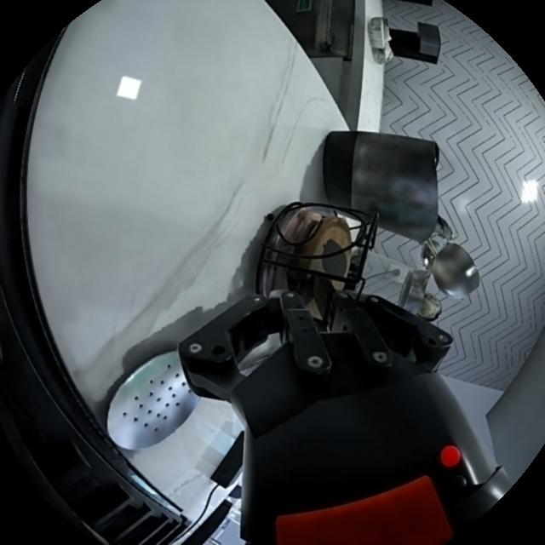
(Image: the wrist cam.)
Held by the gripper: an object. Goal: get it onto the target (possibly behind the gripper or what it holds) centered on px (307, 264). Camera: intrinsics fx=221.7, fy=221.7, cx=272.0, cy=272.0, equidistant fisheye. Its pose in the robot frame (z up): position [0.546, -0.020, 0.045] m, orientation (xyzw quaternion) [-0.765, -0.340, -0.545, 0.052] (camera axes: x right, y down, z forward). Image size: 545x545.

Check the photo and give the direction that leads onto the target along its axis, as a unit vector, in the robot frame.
[0.00, 0.00, -1.00]
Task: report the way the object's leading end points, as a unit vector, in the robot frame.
[0.17, 0.10, -0.98]
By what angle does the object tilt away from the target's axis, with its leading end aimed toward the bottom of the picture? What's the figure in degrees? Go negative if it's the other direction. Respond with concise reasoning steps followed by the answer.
Leading end at (323, 269)
10 mm back along its center line: (333, 272)
If it were straight, that would be at (333, 272)
The difference has a component of 0.2 px toward the top of the picture
At about 1.09 px/mm, that's 0.2 / 1.09 = 0.2 mm
Its back end leans asin(0.2 / 10) = 1° that way, so its leading end points toward the bottom of the picture
So: +1
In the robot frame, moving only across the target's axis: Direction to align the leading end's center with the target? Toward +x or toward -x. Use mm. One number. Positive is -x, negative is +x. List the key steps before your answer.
Move toward the bottom of the picture ≈ -0.1 mm, along [0.57, -0.82, 0.00]
Move further from the camera ≈ -0.6 mm, along [0.82, 0.57, 0.00]
x: -0.1 × 0.57 + -0.6 × 0.82 = -0.5 mm
So: +0.5
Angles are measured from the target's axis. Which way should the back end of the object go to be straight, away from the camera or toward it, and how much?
Away from the camera, 11 degrees.
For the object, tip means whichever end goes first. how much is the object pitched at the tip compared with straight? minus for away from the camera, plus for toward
-11°
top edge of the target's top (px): (322, 215)
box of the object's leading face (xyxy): [293, 216, 343, 319]
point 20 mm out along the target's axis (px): (327, 270)
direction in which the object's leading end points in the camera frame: [-0.78, -0.26, 0.58]
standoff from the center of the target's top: 15.8 mm
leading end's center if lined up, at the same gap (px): (323, 269)
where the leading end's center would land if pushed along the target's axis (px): (308, 264)
